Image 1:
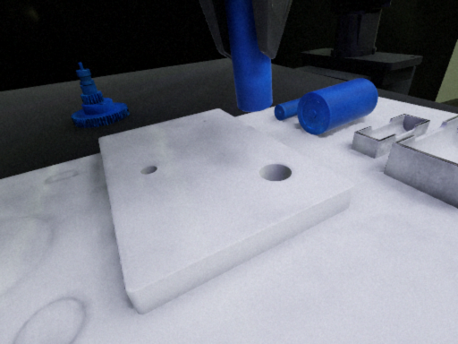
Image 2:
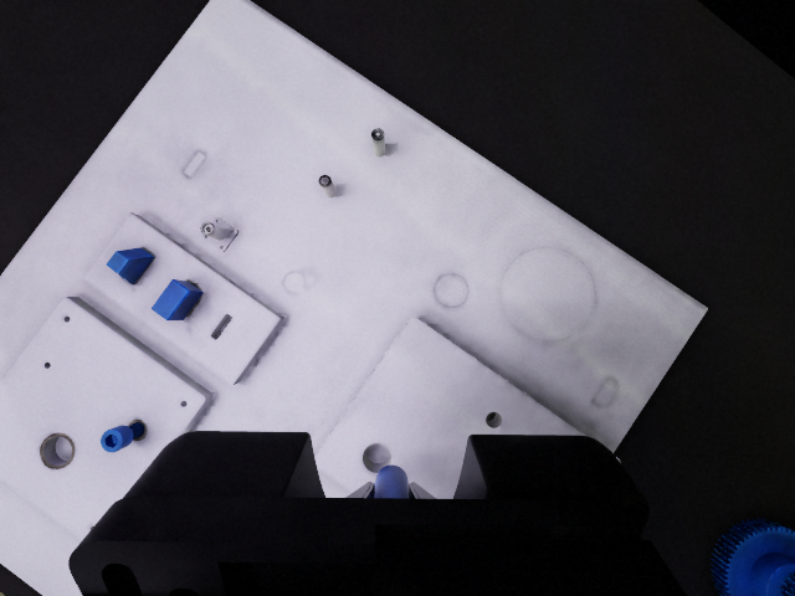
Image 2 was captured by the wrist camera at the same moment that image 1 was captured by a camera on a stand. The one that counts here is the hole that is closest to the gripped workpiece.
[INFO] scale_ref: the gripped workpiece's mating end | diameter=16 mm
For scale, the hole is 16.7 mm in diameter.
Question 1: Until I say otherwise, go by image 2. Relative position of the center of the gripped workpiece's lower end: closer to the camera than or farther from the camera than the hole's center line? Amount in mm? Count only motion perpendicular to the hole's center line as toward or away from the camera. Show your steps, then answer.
Image 2: leading end at x=391, y=482, hole at x=377, y=458
Image 1: leading end at x=254, y=105, hole at x=275, y=171
Let g be the gap along the axis, d the offset away from image 2's camera, and s the offset to the right in image 2
s ≈ 8.9 mm
In image 2 it looks 9.4 mm out along the axis: 0.37 g + 0.93 d - 0.05 s = 9.4
In image 1 it looks 30.4 mm out along the axis: 0.84 g + 0.5 d + 0.21 s = 30.4
Solving: g = 36.2 mm, d = -3.8 mm
So: Closer, 3.8 mm
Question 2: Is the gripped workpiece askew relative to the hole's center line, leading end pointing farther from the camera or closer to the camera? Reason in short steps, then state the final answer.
If it were straight, the gripped workpiece would be seen about 25° from end-on
It's seen about 19° from end-on
Its rear end leans 25 - 19 = 6° closer to the camera, so its leading end points farther from the camera
So: Farther
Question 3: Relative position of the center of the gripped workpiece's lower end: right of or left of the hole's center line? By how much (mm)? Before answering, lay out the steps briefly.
Leading end at x=391, y=482, hole at x=377, y=458
Gap along the axis ≈ 36.2 mm
Pushed straight in, it lands at x=392, y=452
Its miss has a component of 15.1 px right
Scale that way ≈ 1.7 px/mm
Offset = 15.1 / 1.7 = 8.9 mm
So: Right, 8.9 mm
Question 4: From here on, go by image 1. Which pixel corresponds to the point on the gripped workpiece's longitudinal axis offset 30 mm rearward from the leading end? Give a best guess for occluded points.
x=249, y=30
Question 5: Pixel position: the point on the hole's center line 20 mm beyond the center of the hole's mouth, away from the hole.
x=275, y=137
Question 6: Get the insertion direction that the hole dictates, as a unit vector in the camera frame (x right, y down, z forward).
[0.08, 0.84, 0.53]
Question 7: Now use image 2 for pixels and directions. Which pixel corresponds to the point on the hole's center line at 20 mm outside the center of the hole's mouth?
x=374, y=473
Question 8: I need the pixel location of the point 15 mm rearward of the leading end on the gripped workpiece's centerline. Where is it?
x=391, y=494
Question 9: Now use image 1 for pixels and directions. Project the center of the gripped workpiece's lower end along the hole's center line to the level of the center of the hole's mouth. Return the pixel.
x=256, y=171
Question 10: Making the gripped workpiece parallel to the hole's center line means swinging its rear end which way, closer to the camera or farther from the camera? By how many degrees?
Farther, 5°
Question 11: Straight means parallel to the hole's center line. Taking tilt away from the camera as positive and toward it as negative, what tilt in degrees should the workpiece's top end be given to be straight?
+5°
